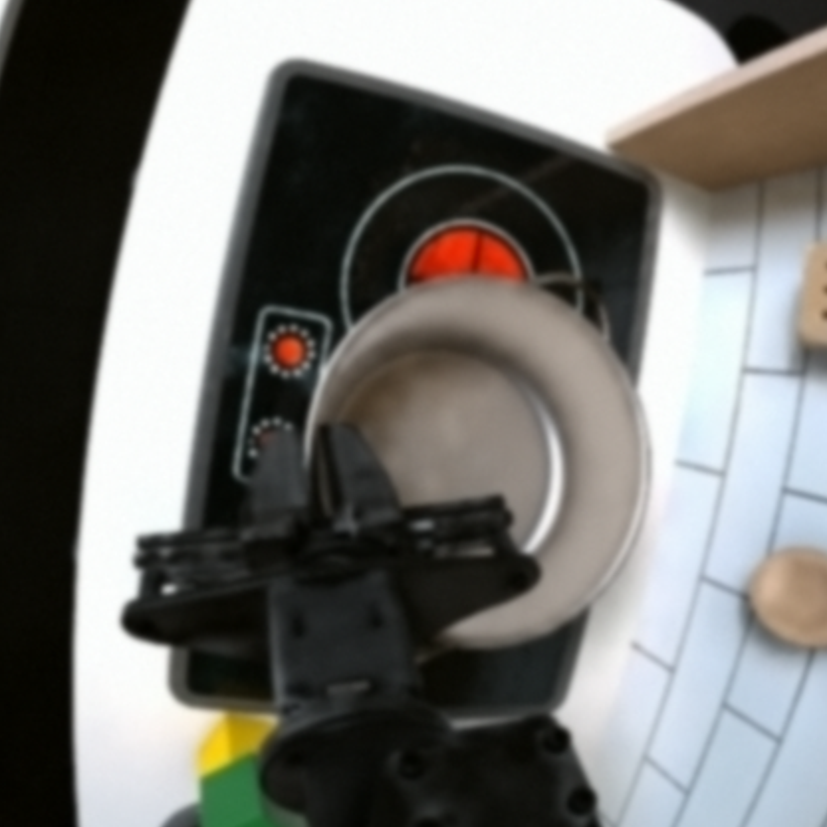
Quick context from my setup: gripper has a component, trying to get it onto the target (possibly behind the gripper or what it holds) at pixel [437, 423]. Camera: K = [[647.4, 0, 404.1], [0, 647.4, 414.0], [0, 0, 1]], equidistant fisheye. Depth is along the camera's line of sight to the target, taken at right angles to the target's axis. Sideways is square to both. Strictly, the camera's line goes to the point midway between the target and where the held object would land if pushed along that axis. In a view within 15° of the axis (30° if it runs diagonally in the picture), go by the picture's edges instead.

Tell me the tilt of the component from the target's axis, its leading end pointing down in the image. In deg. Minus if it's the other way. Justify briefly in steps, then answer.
Leading end at [442, 465]
50 mm back along its center line: [495, 458]
If it were straight, that would be at [495, 491]
The difference has a component of 31.4 px up in the image
At about 3.14 px/mm, that's 31.4 / 3.14 = 10.0 mm
Its rear end leans asin(10.0 / 50) = 12° that way, so its leading end points down in the image
Answer: 12
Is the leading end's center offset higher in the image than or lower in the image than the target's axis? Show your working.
Leading end at [442, 465], target at [437, 423]
Gap along the axis ≈ 17.3 mm
Pushed straight on, it lands at [428, 458]
Its miss has a component of 36.4 px down in the image
Scale that way ≈ 2.41 px/mm
Offset = 36.4 / 2.41 = 15.1 mm
Answer: Lower
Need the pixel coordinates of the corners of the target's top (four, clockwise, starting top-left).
[289, 71], [651, 185], [551, 705], [184, 694]
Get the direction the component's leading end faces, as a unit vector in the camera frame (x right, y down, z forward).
[-0.28, 0.12, 0.95]
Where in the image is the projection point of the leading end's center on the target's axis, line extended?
[452, 427]
